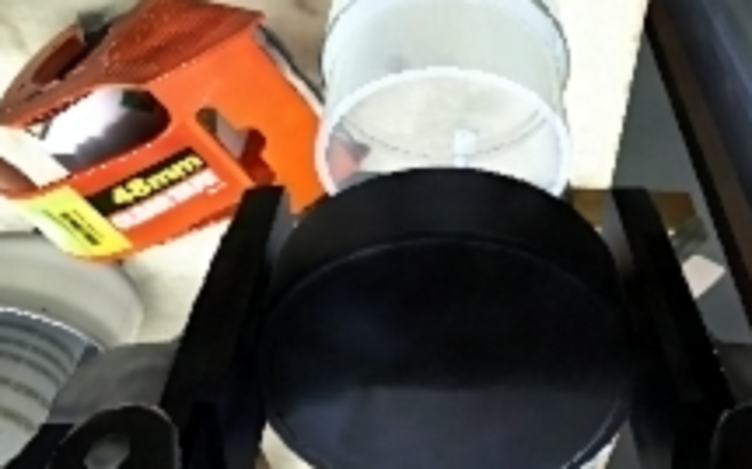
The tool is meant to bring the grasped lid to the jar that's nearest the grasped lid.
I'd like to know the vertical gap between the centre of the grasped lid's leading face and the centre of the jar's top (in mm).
18
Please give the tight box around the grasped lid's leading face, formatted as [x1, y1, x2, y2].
[269, 165, 621, 426]
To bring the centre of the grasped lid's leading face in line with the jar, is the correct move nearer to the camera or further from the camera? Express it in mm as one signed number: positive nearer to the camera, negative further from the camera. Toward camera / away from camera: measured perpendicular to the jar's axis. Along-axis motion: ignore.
9
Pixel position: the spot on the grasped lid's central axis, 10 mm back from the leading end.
(444, 370)
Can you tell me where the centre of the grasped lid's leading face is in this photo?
(445, 308)
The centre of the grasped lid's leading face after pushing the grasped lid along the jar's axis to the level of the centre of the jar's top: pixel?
(446, 202)
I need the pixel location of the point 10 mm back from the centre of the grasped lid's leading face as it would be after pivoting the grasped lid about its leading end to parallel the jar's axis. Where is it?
(444, 379)
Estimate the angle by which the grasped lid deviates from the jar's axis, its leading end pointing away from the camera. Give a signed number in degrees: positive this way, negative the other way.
11
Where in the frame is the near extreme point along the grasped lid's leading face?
(446, 164)
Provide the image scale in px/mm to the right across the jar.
6.3
